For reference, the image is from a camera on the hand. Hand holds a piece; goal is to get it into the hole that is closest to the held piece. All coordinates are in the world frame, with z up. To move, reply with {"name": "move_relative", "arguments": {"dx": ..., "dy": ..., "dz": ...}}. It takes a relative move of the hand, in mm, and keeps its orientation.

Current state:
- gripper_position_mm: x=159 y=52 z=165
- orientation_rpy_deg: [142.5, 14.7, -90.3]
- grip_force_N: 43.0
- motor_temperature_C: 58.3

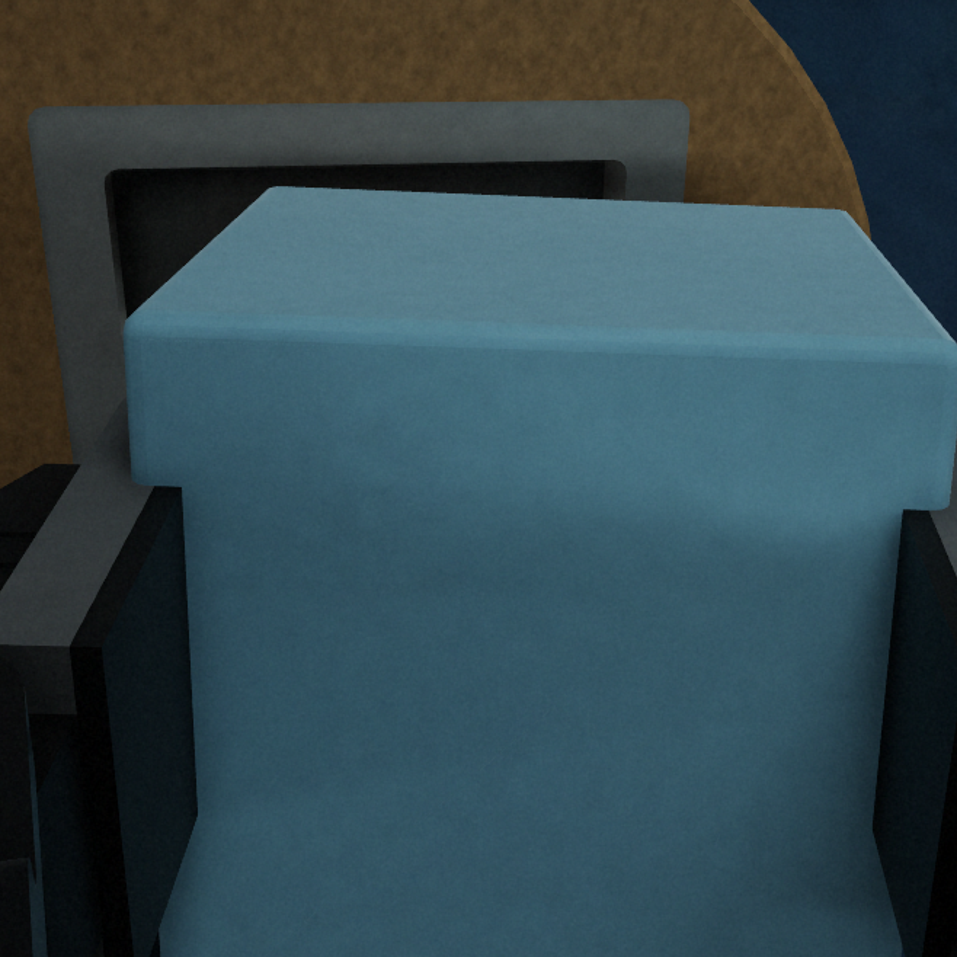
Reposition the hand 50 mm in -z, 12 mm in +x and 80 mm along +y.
{"name": "move_relative", "arguments": {"dx": 12, "dy": 80, "dz": -50}}
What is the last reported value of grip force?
43.0 N
